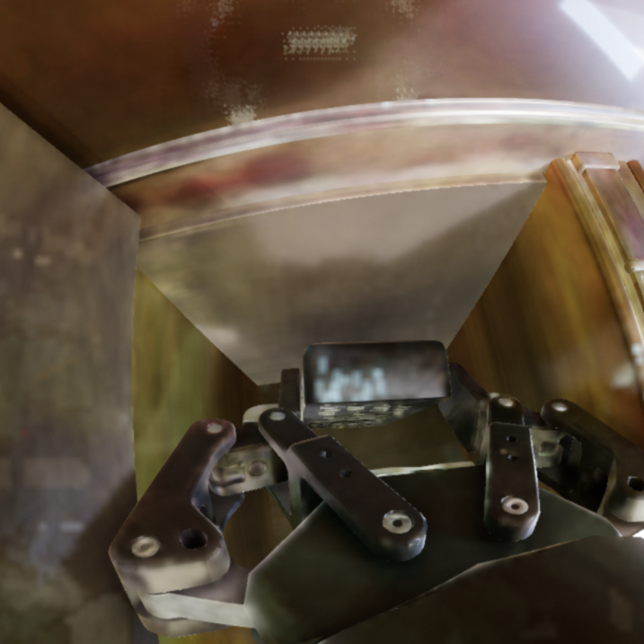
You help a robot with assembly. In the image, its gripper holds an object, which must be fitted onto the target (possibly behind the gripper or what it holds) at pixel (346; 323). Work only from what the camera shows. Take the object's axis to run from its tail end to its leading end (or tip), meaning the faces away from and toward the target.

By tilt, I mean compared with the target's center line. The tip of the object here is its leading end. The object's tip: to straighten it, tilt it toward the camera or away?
Away, by 3°.
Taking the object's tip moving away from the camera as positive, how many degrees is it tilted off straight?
-3°
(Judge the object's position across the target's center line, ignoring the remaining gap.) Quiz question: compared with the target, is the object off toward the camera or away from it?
Toward it
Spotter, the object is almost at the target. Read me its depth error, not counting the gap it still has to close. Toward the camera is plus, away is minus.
+13 mm
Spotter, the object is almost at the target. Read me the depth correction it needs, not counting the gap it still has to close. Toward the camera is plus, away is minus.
-13 mm
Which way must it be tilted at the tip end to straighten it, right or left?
left
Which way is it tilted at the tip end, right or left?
right
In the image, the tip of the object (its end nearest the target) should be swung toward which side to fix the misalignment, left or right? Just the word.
left
